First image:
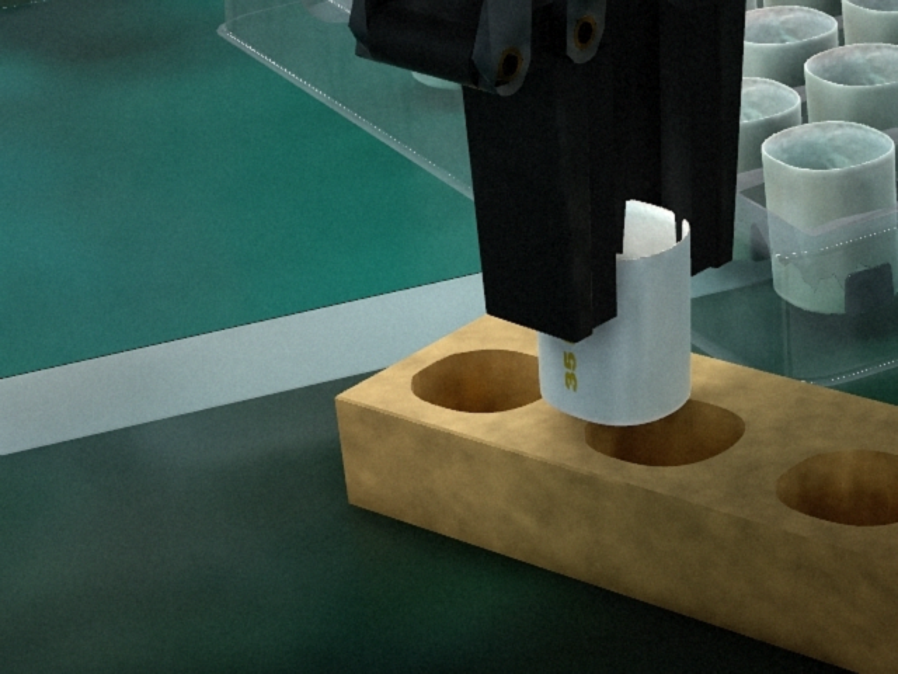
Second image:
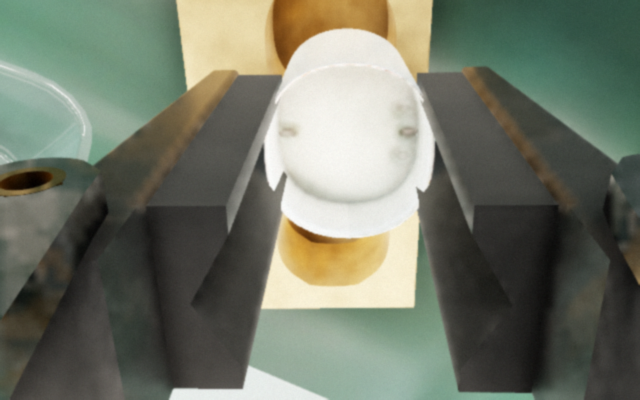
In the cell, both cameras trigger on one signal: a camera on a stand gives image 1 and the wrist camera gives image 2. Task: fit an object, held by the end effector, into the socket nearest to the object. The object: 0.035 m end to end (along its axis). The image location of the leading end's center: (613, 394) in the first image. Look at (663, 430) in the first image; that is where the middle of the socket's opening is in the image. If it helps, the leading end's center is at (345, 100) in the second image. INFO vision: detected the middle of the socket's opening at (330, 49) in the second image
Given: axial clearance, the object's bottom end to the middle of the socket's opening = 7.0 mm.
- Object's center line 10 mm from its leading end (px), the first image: (612, 348)
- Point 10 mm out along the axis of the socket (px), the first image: (659, 384)
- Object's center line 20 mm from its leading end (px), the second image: (347, 129)
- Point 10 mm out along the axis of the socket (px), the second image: (330, 62)
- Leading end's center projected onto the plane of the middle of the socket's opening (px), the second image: (345, 90)
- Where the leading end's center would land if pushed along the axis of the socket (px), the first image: (616, 426)

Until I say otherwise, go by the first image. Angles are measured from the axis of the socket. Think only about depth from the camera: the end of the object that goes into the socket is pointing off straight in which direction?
Away from the camera

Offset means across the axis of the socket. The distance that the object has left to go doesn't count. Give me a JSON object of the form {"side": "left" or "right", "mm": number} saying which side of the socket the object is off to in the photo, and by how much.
{"side": "left", "mm": 8.9}

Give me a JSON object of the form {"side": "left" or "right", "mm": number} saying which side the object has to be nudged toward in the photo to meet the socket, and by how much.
{"side": "right", "mm": 8.9}

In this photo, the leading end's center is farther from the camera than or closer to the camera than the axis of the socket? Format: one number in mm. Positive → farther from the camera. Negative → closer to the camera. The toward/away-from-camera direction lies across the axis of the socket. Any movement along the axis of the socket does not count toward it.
3.6

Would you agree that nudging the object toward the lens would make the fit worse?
No
